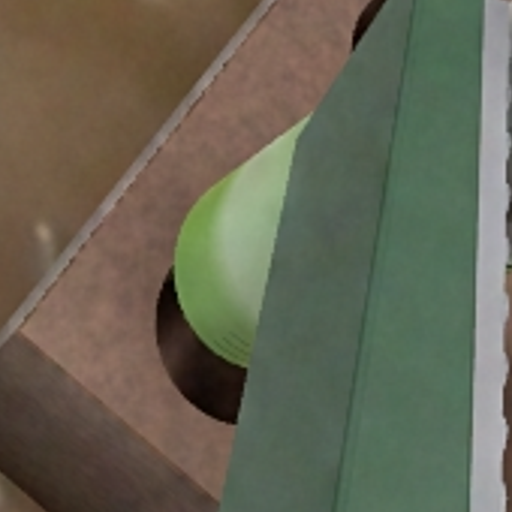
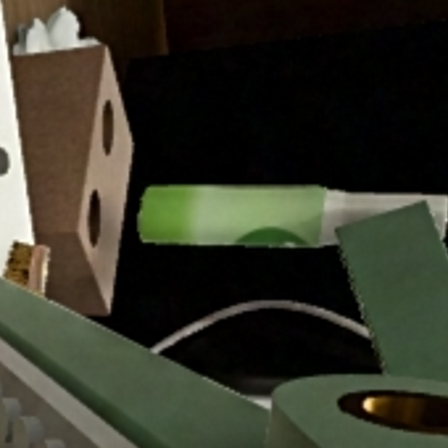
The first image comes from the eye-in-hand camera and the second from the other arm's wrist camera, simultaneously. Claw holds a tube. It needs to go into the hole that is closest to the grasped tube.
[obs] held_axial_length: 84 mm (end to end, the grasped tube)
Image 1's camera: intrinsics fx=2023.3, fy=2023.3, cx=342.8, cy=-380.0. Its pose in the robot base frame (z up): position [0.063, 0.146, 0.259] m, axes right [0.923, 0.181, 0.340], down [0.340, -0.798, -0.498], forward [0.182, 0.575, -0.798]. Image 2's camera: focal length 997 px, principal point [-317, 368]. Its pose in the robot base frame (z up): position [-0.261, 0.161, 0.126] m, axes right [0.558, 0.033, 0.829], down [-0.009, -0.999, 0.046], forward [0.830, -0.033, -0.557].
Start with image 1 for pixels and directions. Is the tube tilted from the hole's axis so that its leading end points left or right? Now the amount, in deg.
1 degree right

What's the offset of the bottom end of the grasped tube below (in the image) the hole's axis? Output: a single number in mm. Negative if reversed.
-1

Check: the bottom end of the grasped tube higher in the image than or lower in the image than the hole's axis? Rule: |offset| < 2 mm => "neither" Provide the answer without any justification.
neither

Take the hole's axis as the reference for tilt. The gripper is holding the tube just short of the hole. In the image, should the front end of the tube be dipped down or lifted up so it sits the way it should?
down

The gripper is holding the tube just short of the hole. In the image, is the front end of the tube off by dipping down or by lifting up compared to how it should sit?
up

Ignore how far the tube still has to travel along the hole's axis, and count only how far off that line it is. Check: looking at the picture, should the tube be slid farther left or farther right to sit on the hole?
Farther right

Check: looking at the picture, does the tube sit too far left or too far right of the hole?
Too far left
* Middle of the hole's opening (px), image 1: [251, 323]
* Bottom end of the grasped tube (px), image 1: [263, 271]
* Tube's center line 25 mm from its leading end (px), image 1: [344, 222]
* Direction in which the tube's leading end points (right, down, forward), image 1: [-0.33, 0.44, 0.83]
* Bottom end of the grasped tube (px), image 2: [143, 214]
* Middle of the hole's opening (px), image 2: [94, 218]
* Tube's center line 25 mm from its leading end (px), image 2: [224, 216]
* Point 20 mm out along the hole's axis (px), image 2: [155, 216]
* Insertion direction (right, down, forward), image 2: [-0.83, -0.05, 0.56]
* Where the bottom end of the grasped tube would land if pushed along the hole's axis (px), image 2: [91, 216]
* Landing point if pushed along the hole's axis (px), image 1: [213, 309]

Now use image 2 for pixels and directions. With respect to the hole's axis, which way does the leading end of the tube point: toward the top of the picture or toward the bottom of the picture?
Up

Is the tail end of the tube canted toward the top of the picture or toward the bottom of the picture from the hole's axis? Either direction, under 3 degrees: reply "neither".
Down
